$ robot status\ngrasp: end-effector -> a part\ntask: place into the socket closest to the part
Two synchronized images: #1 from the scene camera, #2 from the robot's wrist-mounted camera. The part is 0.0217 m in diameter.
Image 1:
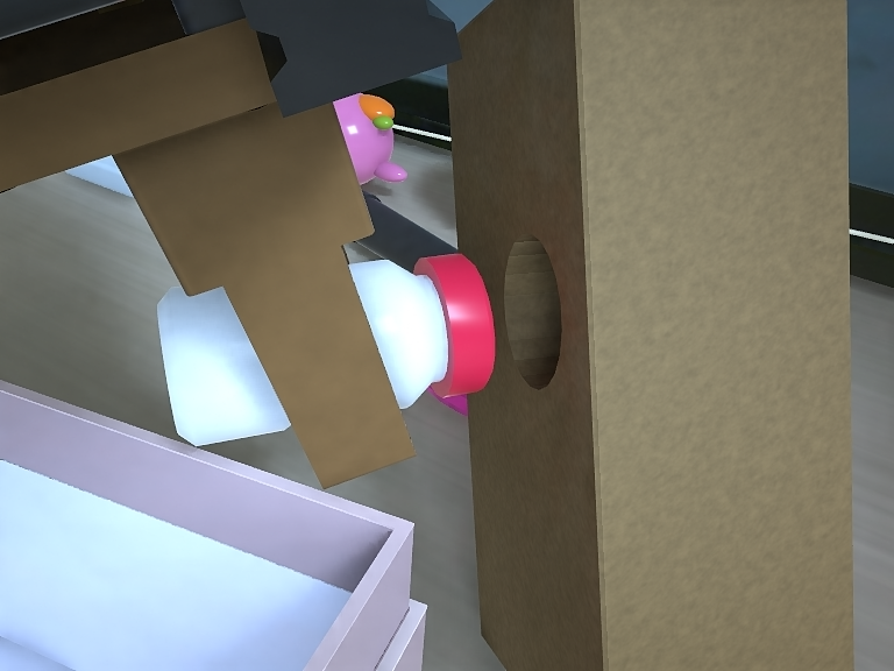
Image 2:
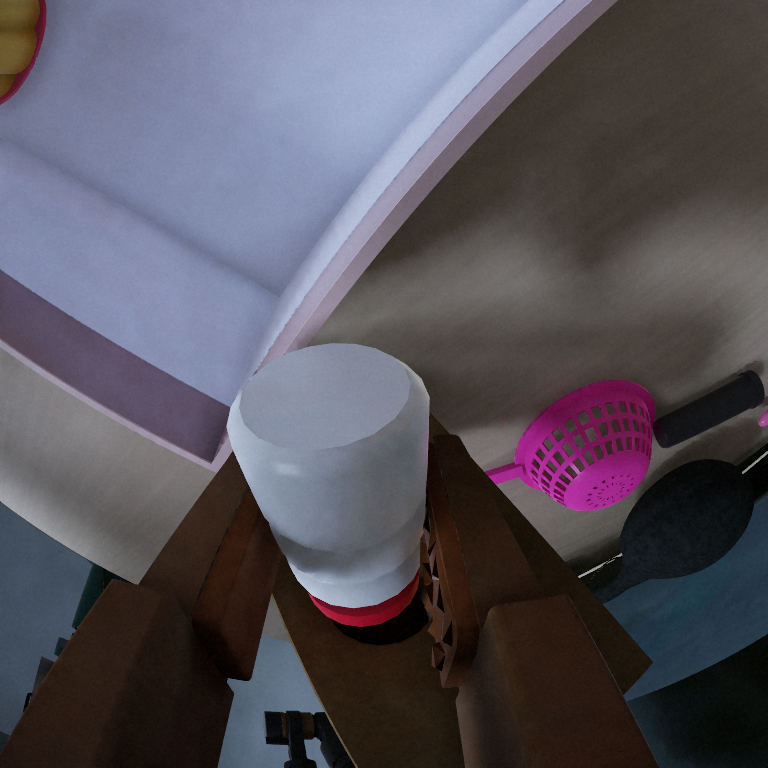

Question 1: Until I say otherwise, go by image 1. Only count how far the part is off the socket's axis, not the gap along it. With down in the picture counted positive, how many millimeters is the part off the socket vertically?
0.7 mm
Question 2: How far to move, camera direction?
3.2 mm away from the camera.
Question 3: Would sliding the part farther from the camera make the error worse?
No
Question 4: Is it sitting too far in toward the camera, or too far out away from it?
Too far in toward the camera
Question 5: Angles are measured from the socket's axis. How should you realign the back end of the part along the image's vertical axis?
Tilt it up
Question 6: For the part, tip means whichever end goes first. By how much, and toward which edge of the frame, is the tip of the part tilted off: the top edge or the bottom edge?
4° toward the top edge
